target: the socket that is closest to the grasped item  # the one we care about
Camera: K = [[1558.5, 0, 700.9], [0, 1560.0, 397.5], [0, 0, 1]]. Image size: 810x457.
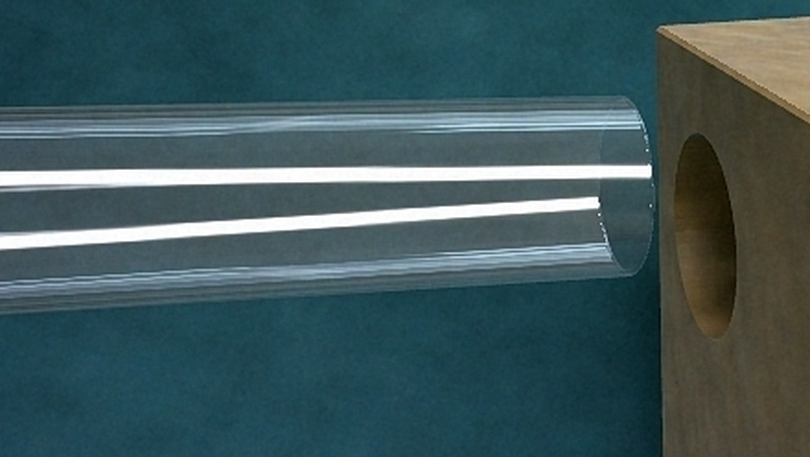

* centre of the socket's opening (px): [703, 237]
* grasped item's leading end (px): [625, 186]
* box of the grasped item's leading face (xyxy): [598, 95, 655, 276]
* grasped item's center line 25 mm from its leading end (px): [400, 195]
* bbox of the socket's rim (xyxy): [674, 133, 736, 340]
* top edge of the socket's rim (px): [694, 133]
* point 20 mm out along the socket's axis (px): [529, 254]
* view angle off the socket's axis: 73°
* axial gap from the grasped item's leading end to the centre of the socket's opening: 0.8 cm
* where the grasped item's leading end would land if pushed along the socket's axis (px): [698, 180]
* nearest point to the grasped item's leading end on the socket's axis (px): [631, 244]
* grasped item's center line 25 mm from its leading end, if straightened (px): [399, 206]
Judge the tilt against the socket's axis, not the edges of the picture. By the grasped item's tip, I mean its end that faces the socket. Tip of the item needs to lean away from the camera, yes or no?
No
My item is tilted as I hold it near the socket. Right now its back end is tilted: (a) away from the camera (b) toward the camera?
b
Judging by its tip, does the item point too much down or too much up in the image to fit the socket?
down
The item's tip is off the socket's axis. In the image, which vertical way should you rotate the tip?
Up
